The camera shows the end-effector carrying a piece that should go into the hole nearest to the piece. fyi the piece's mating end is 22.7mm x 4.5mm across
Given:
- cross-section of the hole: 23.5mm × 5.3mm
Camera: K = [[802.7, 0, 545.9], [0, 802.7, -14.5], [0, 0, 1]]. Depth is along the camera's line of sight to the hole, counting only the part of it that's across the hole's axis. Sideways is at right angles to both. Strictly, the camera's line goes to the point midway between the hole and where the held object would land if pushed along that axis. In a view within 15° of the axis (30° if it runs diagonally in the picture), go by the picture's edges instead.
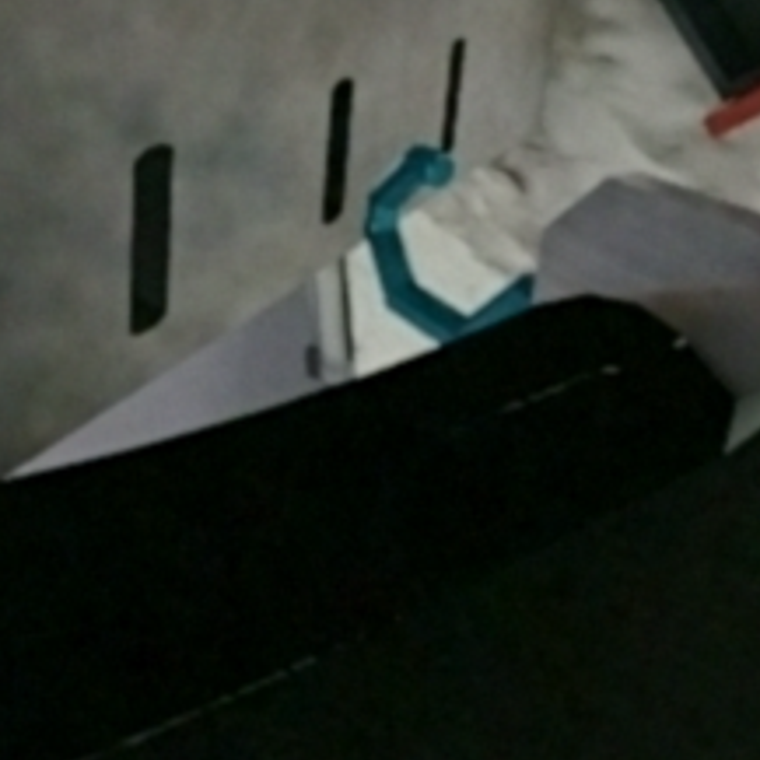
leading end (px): (375, 208)
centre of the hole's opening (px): (337, 152)
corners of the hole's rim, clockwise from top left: (331, 82), (355, 74), (343, 216), (320, 230)
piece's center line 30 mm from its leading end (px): (515, 288)
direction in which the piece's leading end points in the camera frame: [-0.69, -0.10, 0.72]
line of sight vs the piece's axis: 38 deg
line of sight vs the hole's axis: 56 deg
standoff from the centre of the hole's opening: 10.4 mm
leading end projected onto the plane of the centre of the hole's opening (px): (317, 186)
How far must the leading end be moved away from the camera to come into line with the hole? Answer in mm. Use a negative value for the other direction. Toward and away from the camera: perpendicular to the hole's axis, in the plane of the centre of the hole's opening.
+1.2
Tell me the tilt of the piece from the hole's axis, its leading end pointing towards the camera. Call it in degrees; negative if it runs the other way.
-22
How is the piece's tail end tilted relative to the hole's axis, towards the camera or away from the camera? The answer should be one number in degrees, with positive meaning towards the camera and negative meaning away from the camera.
+22
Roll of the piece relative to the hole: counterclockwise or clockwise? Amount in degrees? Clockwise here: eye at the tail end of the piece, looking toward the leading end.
clockwise, 10 deg
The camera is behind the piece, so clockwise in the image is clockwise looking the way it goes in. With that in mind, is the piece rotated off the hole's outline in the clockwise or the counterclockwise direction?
It's rotated off in the clockwise direction.
